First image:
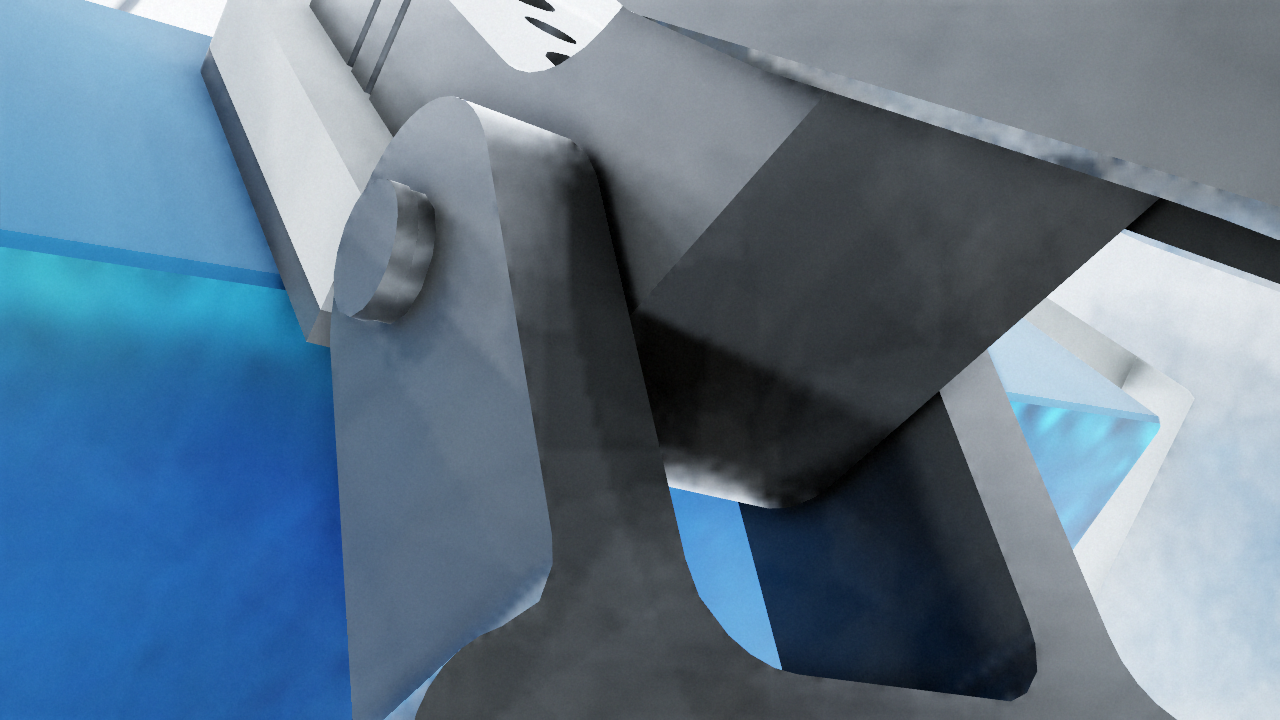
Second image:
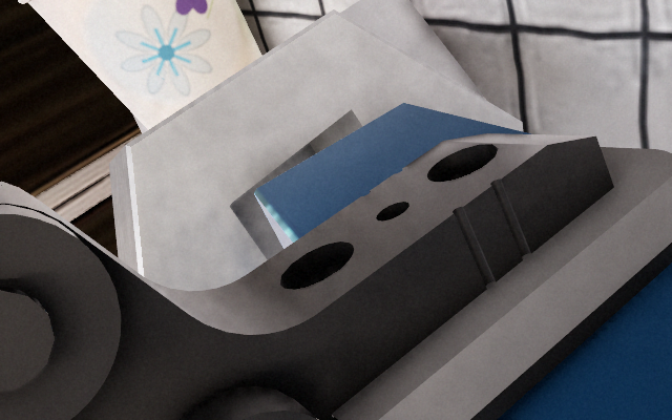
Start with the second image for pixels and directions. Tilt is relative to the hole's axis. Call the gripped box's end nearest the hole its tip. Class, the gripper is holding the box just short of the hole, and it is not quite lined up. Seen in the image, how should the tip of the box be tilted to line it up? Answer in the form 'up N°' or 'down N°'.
down 16°
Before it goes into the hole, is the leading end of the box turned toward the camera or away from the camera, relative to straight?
away
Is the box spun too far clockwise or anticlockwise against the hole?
clockwise
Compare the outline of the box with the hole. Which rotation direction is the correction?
Counterclockwise
